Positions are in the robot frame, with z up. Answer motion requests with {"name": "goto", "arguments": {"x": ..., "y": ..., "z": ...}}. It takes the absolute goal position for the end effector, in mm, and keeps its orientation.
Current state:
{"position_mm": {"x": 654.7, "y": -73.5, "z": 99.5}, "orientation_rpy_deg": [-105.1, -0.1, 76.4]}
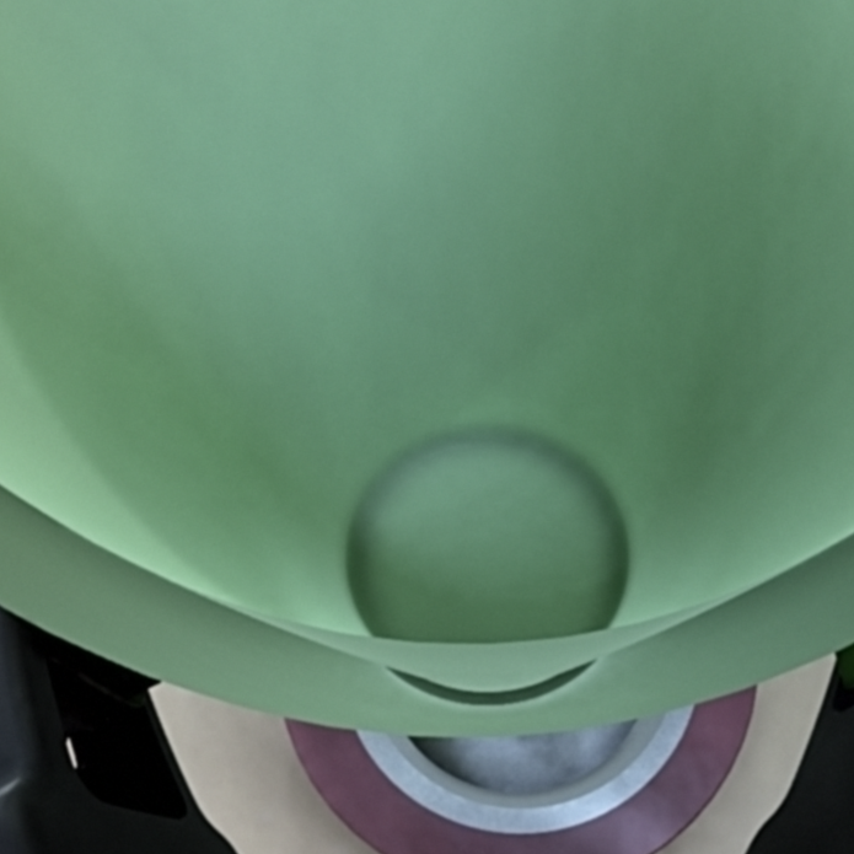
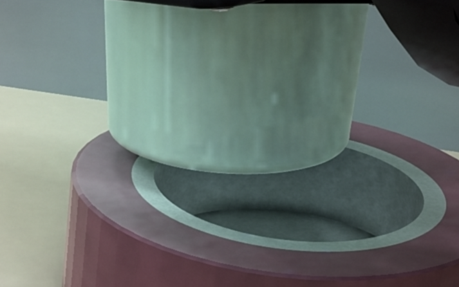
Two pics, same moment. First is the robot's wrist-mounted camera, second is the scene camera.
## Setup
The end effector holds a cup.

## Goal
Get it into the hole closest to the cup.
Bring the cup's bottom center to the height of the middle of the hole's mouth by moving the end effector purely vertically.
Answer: {"name": "goto", "arguments": {"x": 654.7, "y": -73.5, "z": 92.6}}
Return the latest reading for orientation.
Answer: [-105.1, -0.1, 76.4]
